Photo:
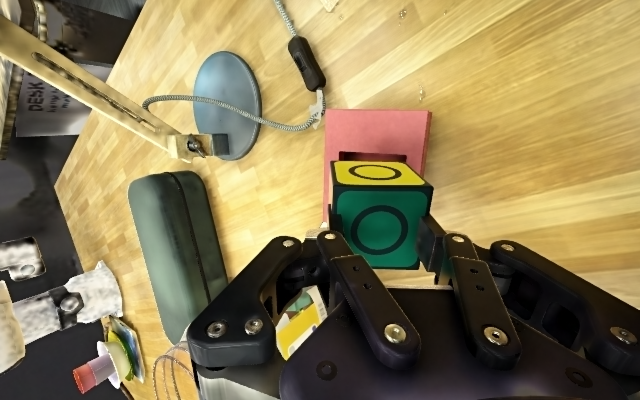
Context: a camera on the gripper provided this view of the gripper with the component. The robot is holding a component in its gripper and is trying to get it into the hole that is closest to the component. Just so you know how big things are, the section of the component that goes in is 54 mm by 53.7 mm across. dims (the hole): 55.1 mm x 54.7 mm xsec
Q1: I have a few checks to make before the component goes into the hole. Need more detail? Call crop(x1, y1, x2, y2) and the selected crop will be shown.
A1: crop(290, 120, 440, 270)
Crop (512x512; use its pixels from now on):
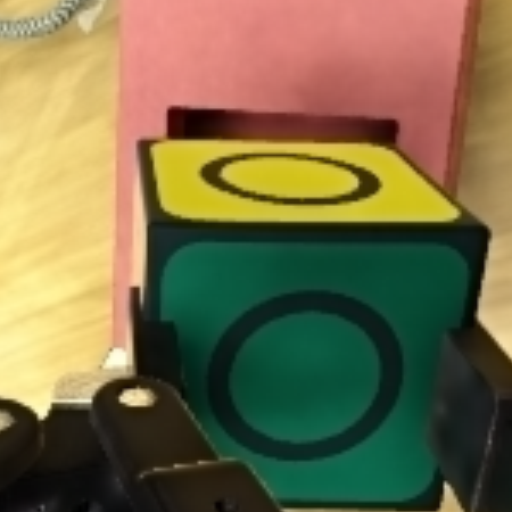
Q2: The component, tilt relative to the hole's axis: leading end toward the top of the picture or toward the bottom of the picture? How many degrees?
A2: Up, 6°
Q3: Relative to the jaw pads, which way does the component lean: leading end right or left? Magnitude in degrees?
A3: 0°
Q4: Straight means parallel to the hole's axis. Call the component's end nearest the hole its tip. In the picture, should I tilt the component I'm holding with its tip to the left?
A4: No
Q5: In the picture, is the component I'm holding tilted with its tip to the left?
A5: Yes
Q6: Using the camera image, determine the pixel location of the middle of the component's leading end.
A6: (255, 258)
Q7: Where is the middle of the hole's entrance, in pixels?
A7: (271, 224)
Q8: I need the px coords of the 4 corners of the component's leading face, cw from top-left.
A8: (135, 136), (395, 141), (365, 369), (128, 365)
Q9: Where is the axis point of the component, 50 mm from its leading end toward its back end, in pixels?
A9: (299, 365)
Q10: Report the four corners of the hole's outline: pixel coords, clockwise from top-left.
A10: (166, 106), (400, 119), (375, 343), (158, 316)
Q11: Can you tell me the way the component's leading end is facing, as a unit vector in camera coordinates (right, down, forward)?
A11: [0.01, -0.37, 0.93]
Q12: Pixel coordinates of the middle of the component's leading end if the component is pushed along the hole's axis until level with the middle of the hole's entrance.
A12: (274, 229)
